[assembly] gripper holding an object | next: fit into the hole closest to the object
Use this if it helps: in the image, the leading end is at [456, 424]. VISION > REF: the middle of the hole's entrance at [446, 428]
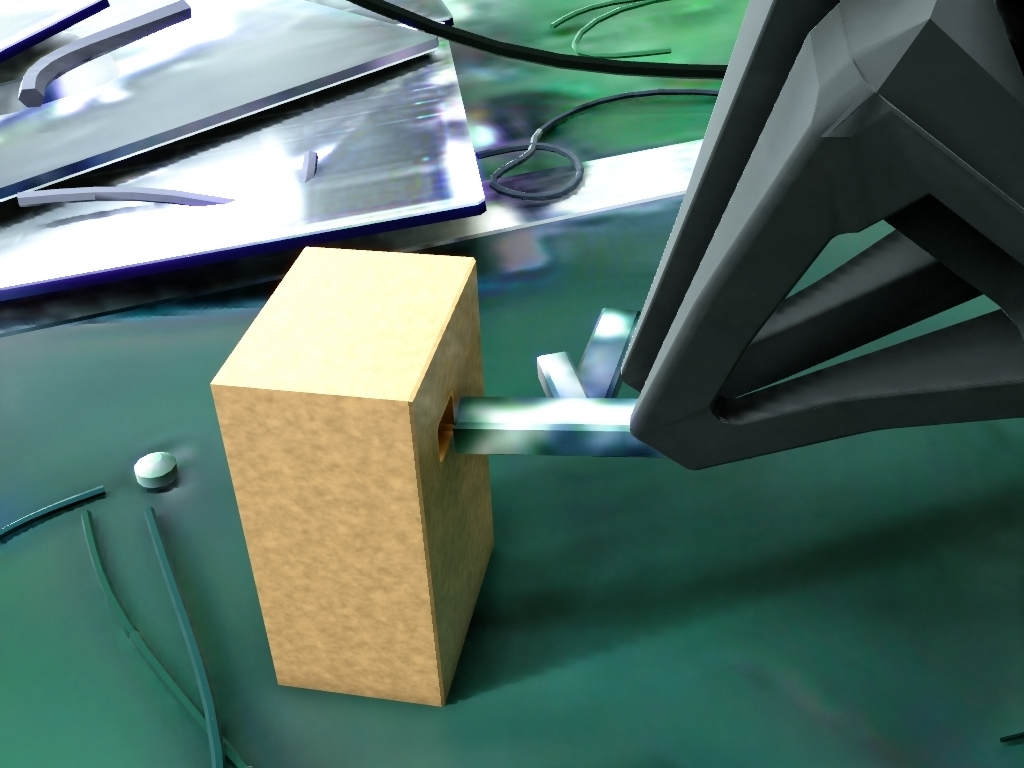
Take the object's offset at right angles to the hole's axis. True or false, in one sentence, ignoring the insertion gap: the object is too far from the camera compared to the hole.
True, it is too far from the camera.

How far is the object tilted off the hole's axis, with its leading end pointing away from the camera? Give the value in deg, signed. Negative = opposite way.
-0.4

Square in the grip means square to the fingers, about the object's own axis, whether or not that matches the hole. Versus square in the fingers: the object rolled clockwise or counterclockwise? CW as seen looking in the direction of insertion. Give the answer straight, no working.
Clockwise

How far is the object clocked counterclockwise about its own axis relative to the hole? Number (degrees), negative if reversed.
+0.7

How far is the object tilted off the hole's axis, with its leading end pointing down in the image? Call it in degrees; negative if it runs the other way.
+2.2

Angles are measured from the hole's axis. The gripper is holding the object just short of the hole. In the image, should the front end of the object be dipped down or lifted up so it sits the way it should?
up
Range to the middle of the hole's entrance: 20.4 cm
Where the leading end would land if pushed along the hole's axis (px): [453, 424]
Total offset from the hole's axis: 5.0 mm
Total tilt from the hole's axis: 2.2°
